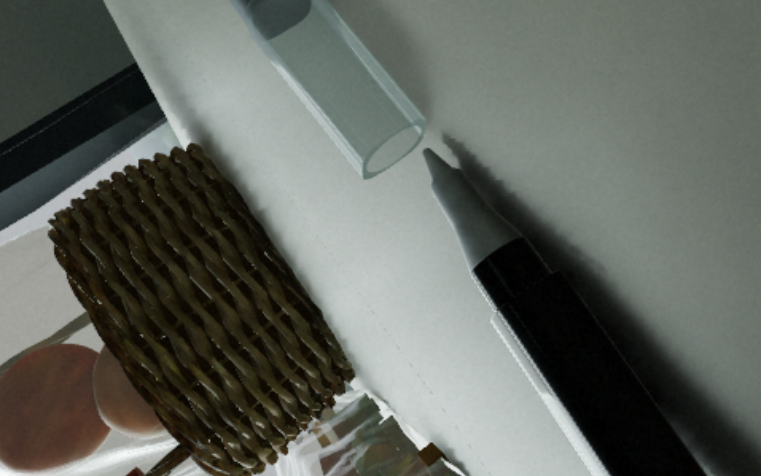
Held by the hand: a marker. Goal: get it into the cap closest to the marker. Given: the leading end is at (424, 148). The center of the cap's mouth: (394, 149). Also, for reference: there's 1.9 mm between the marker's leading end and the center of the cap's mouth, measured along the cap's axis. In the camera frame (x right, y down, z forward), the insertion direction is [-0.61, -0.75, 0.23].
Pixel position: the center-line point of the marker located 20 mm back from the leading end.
(509, 272)
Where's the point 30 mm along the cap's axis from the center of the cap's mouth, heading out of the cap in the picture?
(542, 331)
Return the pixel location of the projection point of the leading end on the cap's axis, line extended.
(402, 160)
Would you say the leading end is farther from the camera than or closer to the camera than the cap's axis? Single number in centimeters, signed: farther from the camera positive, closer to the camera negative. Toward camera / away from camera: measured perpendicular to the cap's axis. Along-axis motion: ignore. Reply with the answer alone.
0.20
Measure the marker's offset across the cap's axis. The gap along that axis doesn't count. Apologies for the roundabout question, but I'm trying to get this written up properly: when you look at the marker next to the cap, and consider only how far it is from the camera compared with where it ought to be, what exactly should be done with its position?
Move it closer to the camera
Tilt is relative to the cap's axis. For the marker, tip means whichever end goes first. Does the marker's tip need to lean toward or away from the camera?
It needs to lean toward the camera.
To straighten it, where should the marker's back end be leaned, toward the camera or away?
It should be leaned away from the camera.
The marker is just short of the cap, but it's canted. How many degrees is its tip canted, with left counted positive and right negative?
-4.9°
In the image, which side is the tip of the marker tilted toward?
Right
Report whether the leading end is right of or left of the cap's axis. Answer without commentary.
Right
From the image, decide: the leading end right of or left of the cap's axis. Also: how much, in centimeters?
0.32 cm right
